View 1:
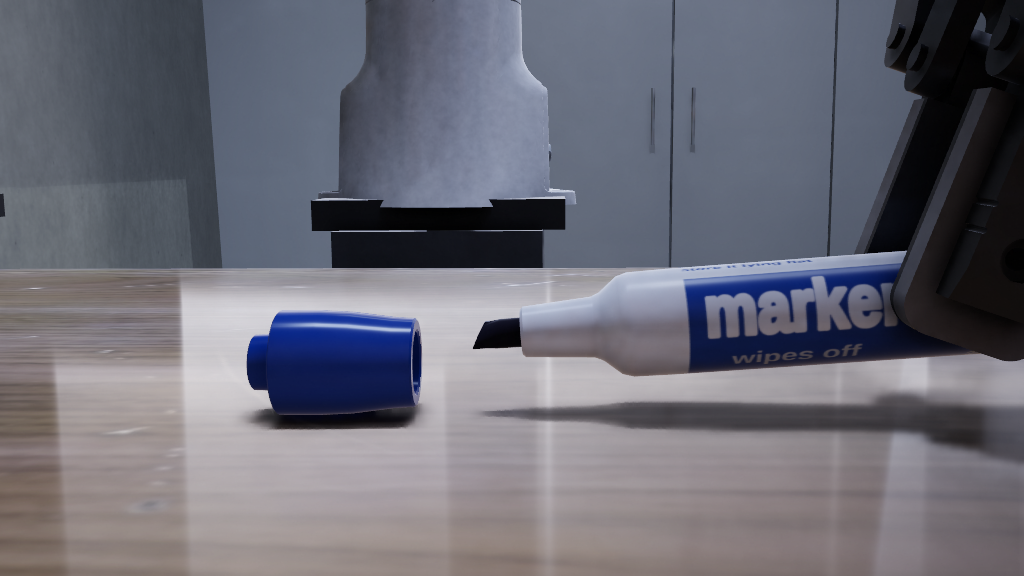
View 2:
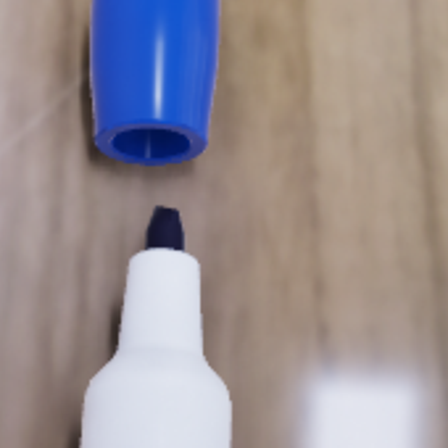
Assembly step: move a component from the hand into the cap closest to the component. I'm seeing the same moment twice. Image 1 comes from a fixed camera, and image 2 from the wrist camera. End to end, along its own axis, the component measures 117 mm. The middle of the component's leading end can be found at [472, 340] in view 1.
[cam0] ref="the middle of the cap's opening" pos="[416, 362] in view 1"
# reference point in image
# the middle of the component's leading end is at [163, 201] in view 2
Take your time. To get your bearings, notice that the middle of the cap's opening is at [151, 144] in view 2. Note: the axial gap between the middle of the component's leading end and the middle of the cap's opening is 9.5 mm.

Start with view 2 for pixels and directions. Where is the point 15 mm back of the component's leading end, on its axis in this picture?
[157, 309]
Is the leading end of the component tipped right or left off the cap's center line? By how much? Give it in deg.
Right, 1°
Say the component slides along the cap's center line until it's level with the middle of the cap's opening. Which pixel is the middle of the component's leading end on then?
[164, 134]
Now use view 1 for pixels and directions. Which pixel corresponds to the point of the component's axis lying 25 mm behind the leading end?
[616, 330]
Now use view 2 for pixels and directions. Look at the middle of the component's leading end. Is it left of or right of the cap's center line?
Right
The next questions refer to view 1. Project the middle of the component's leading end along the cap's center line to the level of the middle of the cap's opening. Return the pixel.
[417, 340]
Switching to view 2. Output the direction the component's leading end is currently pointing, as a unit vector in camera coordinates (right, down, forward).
[0.03, -0.96, 0.29]
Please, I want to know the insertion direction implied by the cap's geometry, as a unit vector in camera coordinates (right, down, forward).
[0.01, -0.98, 0.22]
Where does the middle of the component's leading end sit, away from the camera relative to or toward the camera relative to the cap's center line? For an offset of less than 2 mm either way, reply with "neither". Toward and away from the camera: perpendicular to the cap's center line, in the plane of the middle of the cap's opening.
Toward
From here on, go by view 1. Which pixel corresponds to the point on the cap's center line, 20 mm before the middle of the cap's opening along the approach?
[532, 362]
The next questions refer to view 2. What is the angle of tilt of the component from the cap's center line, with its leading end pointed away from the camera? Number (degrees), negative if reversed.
4
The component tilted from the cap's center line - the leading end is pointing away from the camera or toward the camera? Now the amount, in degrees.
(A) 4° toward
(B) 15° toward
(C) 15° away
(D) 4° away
D
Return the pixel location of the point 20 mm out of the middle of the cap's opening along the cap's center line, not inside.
[147, 286]
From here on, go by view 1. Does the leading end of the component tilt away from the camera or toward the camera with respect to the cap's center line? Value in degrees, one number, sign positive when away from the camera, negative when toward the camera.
2
